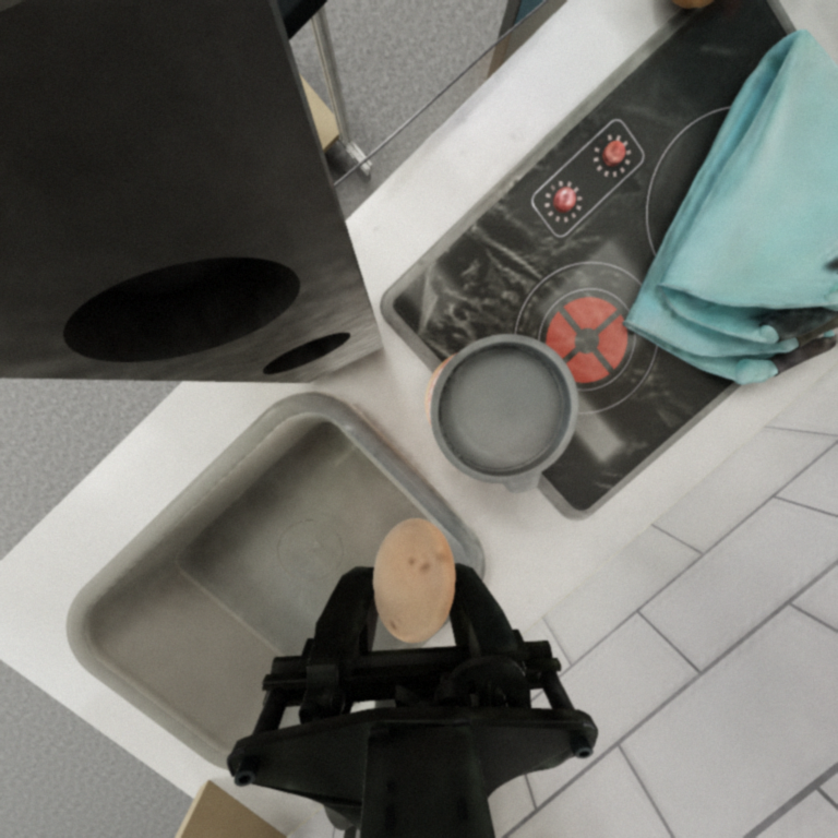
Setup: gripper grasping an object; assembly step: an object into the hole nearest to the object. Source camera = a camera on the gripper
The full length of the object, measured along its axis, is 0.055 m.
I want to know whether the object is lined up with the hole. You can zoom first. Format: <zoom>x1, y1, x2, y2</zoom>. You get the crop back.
<zoom>90, 240, 540, 690</zoom>
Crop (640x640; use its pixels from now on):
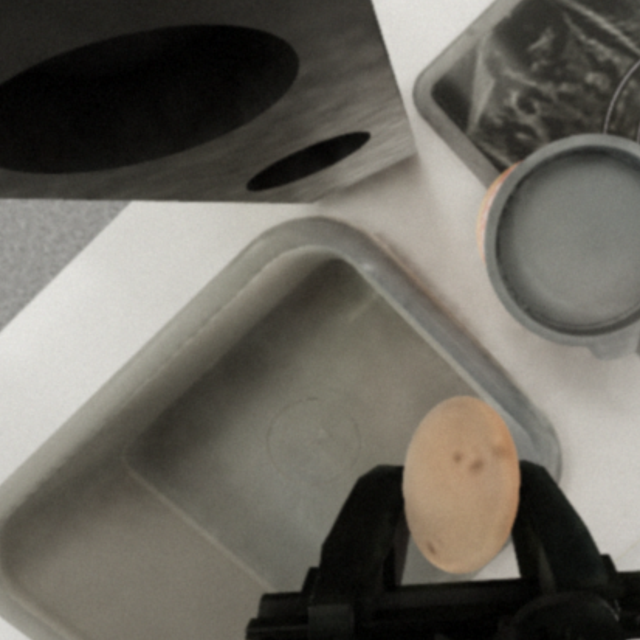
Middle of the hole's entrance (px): x=311, y=162
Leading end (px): x=464, y=400
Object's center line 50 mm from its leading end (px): x=459, y=545
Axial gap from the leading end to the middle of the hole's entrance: 81 mm
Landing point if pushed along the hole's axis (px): x=338, y=158

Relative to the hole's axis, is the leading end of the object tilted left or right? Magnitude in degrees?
Right, 27°

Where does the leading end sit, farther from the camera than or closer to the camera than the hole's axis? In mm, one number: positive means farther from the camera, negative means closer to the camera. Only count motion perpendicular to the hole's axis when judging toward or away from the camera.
10
